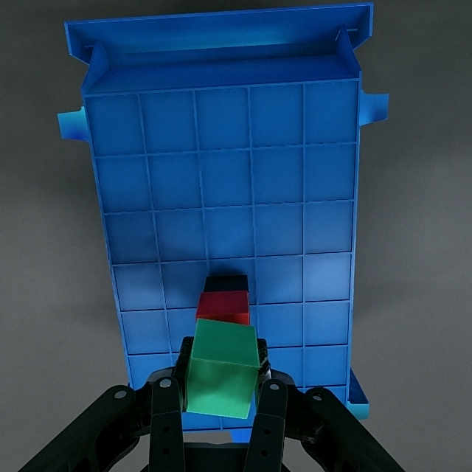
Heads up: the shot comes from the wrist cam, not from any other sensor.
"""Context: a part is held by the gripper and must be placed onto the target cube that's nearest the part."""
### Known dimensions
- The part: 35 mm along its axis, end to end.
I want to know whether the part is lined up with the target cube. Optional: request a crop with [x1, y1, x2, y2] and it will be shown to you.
[150, 280, 310, 440]
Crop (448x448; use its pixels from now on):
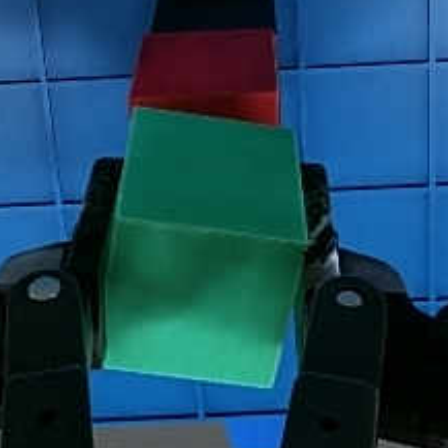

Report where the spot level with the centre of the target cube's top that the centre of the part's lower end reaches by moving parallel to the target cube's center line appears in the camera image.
(204, 145)

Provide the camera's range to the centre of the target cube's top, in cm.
22.7 cm

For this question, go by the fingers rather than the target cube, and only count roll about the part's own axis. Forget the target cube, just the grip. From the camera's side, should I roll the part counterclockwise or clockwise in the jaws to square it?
counterclockwise

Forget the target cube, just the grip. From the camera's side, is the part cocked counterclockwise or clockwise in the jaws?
clockwise

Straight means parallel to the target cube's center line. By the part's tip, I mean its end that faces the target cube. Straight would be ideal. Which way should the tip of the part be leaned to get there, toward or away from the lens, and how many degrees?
Away from the lens, 4°

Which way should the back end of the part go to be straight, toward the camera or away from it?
Toward the camera, by 4°.

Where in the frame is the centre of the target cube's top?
(207, 161)

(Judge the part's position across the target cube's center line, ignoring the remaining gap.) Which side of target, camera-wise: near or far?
Near.

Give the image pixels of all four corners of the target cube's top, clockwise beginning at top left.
(126, 97), (278, 90), (284, 222), (138, 228)

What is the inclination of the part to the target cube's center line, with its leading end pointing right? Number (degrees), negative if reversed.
-1

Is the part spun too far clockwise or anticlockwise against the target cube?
clockwise

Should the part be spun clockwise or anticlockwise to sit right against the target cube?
anticlockwise

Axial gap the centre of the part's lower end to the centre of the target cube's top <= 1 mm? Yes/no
No

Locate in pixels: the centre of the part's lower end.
(201, 183)

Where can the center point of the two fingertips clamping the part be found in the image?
(203, 194)

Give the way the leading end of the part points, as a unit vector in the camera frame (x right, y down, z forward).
[-0.01, -0.33, 0.94]

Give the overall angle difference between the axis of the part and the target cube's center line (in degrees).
4°
